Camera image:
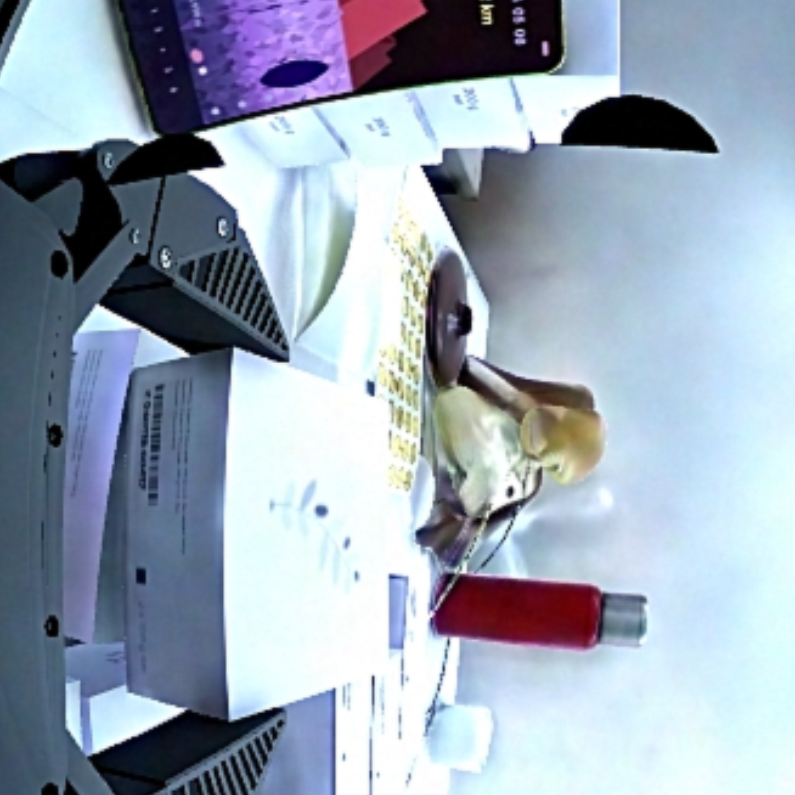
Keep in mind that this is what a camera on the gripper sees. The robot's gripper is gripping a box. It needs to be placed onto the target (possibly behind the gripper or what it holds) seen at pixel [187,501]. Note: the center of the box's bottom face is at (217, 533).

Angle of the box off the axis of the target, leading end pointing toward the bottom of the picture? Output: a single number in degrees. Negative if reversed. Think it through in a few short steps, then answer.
Leading end at (217, 533)
30 mm back along its center line: (280, 534)
If it were straight, that would be at (289, 542)
The difference has a component of 6.6 px toward the top of the picture
At about 2.97 px/mm, that's 6.6 / 2.97 = 2.2 mm
Its tail end leans asin(2.2 / 30) = 4° that way, so its leading end points toward the bottom of the picture
Answer: 4
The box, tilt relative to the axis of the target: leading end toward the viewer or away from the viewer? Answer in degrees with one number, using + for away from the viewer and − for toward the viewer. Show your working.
If it were straight, the box would be seen about 56° from end-on
It's seen about 45° from end-on
Its tail end leans 56 - 45 = 11° toward the viewer, so its leading end points away from the viewer
Answer: 11
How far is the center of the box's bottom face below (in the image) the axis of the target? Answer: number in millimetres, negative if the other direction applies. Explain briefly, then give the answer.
Leading end at (217, 533), target at (187, 501)
Gap along the axis ≈ 14.5 mm
Pushed straight on, it lands at (186, 528)
Its miss has a component of 27.1 px toward the bottom of the picture
Scale that way ≈ 2.72 px/mm
Offset = 27.1 / 2.72 = 10.0 mm
Answer: 10.0
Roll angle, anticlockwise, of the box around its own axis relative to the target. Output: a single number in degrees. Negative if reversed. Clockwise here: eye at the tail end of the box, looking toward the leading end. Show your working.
Across its leading end, its midline runs from (220, 673) to (223, 392)
Matched to the target, that would run from (212, 674) to (231, 395)
So it's rolled about 5° anticlockwise
Answer: 5
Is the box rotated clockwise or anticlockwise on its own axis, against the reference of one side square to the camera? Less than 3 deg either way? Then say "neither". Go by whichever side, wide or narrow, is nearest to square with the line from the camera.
neither
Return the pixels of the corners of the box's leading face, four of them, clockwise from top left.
(132, 368), (295, 412), (293, 656), (127, 692)
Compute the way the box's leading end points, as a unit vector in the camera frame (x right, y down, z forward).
[-0.94, 0.04, 0.35]
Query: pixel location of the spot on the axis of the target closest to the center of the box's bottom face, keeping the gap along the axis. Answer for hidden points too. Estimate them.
(219, 505)
